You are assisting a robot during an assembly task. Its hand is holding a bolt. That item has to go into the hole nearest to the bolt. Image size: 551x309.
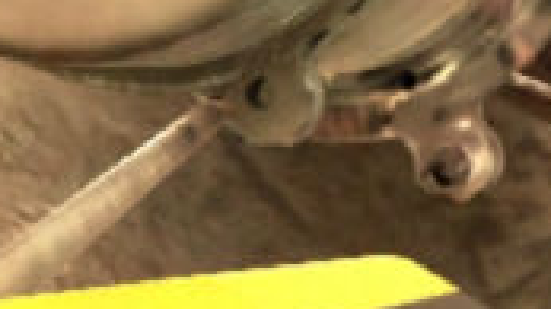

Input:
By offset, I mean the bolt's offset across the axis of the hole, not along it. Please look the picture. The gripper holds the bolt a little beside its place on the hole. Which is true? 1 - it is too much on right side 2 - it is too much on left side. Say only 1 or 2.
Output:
2
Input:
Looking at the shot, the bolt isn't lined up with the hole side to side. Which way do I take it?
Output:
Right
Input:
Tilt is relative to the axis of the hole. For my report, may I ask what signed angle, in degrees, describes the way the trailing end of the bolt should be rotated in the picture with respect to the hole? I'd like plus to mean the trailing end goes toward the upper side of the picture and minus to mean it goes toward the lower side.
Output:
+5°
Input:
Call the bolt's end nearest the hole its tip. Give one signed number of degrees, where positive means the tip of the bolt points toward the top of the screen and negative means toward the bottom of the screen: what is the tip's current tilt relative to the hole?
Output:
5
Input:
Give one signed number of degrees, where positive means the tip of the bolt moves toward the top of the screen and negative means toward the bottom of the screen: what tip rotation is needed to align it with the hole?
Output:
-5
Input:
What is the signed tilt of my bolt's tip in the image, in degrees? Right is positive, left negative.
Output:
-7°
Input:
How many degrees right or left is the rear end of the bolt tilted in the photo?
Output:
7° right.
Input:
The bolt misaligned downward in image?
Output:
Yes
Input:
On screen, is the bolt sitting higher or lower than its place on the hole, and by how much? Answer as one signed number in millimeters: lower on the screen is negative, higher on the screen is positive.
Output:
-2.6 mm
